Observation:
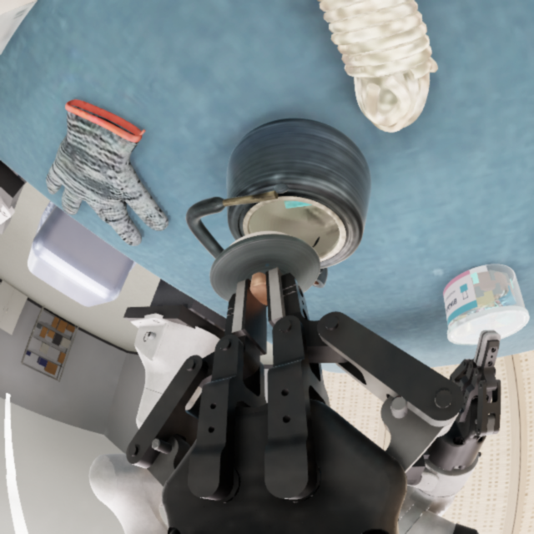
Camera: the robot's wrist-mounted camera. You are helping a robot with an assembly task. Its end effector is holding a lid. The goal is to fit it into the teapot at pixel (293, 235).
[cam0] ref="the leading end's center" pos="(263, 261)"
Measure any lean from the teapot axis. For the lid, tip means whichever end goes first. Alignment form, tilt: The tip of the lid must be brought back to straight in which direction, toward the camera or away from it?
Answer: The tip must be brought back 9° toward the camera.

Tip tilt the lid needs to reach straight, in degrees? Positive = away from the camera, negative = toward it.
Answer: -9°

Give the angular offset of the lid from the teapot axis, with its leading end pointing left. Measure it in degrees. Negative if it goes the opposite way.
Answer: 17

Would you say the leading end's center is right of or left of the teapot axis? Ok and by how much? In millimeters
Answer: 14 mm left

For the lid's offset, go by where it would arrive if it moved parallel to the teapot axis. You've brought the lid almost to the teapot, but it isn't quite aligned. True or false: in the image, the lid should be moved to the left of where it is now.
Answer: False
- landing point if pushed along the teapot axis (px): (267, 242)
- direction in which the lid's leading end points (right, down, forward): [-0.14, -0.77, 0.62]
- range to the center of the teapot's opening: 15.3 cm

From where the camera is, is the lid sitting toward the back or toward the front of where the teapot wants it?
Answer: back
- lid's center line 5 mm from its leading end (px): (264, 267)
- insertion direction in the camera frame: [0.18, -0.84, 0.52]
